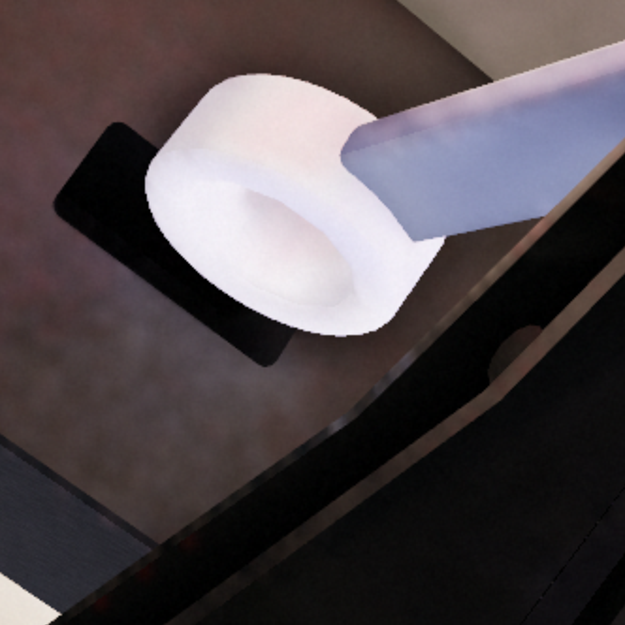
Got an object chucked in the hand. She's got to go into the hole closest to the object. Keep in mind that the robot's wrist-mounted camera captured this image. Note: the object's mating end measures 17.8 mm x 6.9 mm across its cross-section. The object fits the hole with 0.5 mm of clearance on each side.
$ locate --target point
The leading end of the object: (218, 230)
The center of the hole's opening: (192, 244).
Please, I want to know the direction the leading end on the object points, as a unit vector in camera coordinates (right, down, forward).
[-0.62, 0.23, 0.75]

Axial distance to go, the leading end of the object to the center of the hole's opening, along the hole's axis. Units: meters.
0.0038 m

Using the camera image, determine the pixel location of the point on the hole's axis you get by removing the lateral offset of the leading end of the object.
(218, 234)

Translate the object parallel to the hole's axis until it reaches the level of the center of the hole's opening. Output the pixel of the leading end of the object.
(192, 240)

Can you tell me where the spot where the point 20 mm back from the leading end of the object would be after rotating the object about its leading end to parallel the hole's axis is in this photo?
(378, 166)

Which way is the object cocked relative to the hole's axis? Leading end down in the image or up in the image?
Up

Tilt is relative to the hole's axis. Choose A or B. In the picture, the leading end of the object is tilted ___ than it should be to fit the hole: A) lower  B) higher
B

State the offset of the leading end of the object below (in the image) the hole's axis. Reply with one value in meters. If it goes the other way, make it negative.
-0.0003

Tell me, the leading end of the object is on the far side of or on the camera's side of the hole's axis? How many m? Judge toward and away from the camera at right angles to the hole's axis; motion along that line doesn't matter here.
0.0001 m to the far side

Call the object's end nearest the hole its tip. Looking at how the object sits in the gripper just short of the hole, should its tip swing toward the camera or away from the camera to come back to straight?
Its tip should swing 4° away from the camera.

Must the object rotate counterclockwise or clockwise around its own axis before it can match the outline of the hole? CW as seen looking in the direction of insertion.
Counterclockwise

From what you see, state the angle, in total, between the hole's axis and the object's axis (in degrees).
6
